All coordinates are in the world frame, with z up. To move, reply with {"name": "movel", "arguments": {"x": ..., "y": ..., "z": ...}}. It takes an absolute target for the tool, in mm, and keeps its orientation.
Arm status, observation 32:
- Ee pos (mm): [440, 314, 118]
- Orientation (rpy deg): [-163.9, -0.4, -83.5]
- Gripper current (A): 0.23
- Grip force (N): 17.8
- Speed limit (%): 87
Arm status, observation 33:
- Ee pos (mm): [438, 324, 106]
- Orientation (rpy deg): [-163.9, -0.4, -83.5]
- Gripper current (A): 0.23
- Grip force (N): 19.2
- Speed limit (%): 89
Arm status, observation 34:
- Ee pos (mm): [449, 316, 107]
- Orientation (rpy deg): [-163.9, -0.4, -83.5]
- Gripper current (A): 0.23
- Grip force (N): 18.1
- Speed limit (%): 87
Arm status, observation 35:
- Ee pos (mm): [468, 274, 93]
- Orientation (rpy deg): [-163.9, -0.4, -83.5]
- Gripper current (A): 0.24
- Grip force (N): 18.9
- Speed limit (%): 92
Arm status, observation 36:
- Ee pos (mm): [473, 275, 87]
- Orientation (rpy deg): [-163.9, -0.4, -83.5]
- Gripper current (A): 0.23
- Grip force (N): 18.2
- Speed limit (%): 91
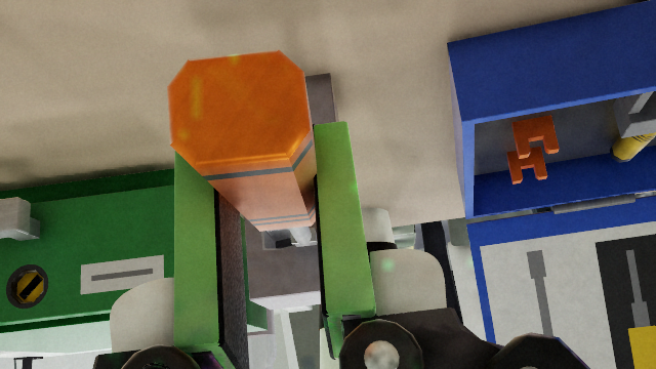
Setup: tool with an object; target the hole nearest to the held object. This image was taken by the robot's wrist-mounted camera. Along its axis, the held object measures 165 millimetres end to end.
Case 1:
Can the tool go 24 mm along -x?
{"name": "movel", "arguments": {"x": 449, "y": 275, "z": 87}}
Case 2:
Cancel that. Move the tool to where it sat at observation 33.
{"name": "movel", "arguments": {"x": 438, "y": 324, "z": 106}}
